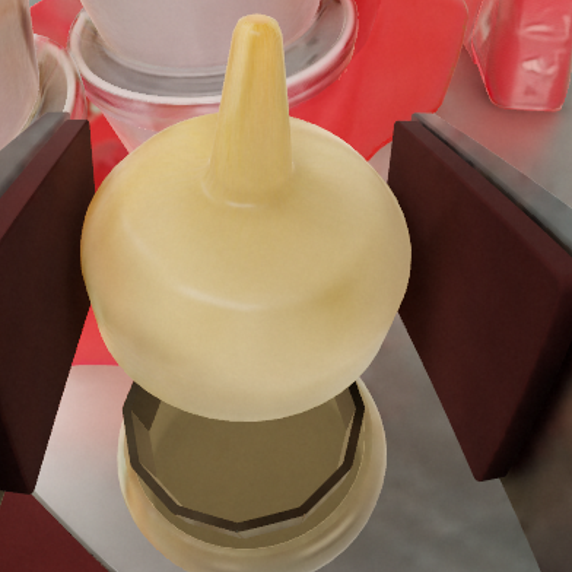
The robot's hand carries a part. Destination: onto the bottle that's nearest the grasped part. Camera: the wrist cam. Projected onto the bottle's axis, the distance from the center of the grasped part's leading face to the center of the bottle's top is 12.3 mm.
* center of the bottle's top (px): [241, 411]
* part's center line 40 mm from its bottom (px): [257, 30]
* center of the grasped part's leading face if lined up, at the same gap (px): [234, 383]
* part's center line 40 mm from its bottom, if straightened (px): [207, 49]
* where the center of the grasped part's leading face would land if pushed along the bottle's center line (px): [248, 324]

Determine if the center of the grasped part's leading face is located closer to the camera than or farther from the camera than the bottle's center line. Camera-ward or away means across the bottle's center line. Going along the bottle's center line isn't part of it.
farther

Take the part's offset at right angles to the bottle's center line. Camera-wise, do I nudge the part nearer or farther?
nearer

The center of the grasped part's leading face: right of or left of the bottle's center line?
right

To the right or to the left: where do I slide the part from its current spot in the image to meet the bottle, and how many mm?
To the left, 3.5 mm

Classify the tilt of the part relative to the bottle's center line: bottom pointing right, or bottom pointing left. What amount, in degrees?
left, 7°

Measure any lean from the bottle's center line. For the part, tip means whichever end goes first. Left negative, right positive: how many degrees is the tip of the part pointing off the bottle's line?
-7°

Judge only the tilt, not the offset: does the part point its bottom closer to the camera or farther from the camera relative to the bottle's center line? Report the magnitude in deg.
closer, 3°

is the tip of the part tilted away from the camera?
no
